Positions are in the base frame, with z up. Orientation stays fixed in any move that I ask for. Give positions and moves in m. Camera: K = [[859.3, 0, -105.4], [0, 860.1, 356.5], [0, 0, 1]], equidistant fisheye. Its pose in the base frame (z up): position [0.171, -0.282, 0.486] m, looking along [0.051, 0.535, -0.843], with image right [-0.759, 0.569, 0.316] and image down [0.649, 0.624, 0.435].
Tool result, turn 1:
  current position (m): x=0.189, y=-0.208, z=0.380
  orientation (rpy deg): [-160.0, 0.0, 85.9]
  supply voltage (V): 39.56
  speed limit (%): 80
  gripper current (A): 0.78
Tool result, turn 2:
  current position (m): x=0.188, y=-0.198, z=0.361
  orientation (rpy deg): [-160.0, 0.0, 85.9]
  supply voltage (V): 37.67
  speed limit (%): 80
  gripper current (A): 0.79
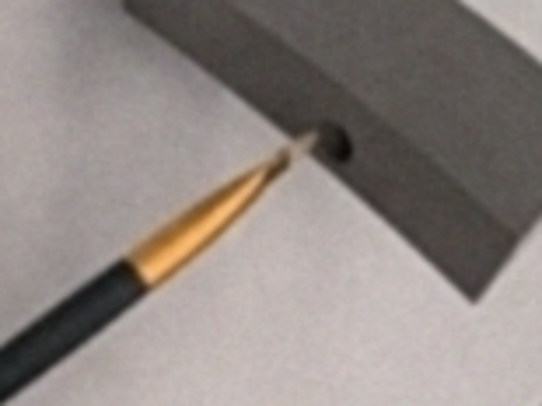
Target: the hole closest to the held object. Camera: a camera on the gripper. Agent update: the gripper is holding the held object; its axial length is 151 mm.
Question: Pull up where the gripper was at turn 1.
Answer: x=0.189, y=-0.208, z=0.380

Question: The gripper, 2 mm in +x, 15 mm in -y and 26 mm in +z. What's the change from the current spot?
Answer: x=0.002, y=-0.015, z=0.026
